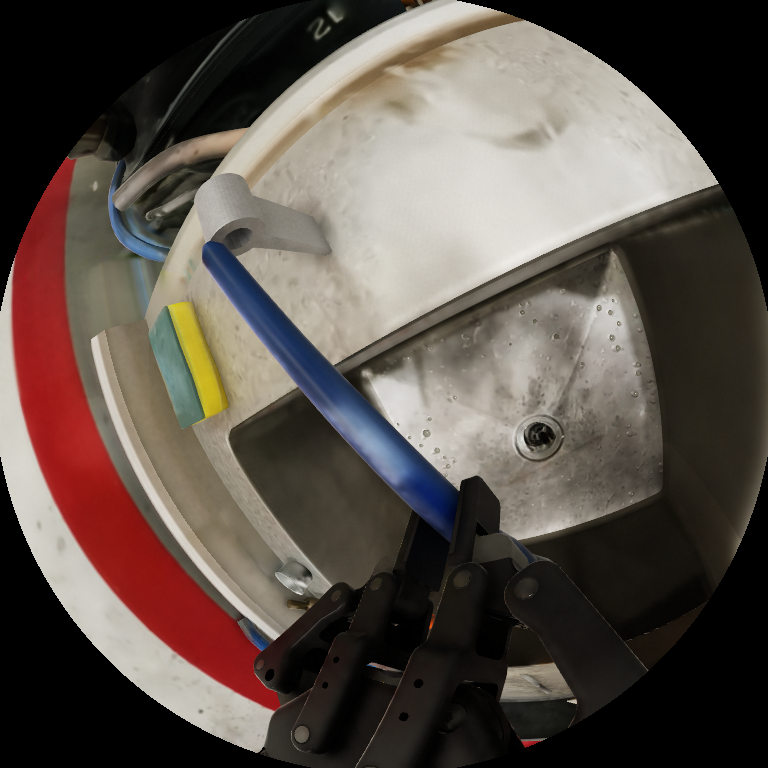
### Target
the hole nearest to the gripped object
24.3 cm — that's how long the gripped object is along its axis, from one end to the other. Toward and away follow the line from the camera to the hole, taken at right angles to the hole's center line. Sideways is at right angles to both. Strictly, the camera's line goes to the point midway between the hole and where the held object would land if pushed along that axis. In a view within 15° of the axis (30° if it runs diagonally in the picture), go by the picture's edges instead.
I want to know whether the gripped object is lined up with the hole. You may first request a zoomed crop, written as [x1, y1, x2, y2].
[120, 210, 270, 360]
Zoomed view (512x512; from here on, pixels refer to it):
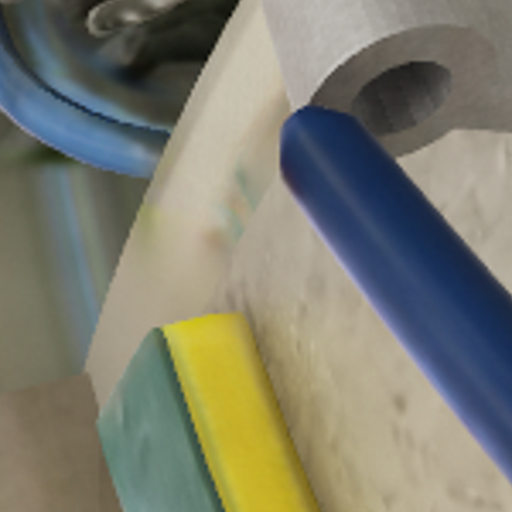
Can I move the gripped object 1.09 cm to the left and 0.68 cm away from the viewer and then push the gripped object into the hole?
No. That move goes the wrong way. Swing the gripped object's tail end 14.3° to the left, pivoting on its leading end. Move the gripped object 1.09 cm to the right and 0.68 cm away from the viewer. Then push it straight in.
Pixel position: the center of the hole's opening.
x=401, y=99
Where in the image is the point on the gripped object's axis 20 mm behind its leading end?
x=401, y=252
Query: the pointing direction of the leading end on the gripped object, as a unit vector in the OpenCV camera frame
[-0.65, -0.74, -0.19]
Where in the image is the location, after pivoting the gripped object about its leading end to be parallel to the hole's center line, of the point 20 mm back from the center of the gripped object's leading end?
x=355, y=278
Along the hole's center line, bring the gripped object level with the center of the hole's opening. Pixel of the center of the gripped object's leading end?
x=295, y=108
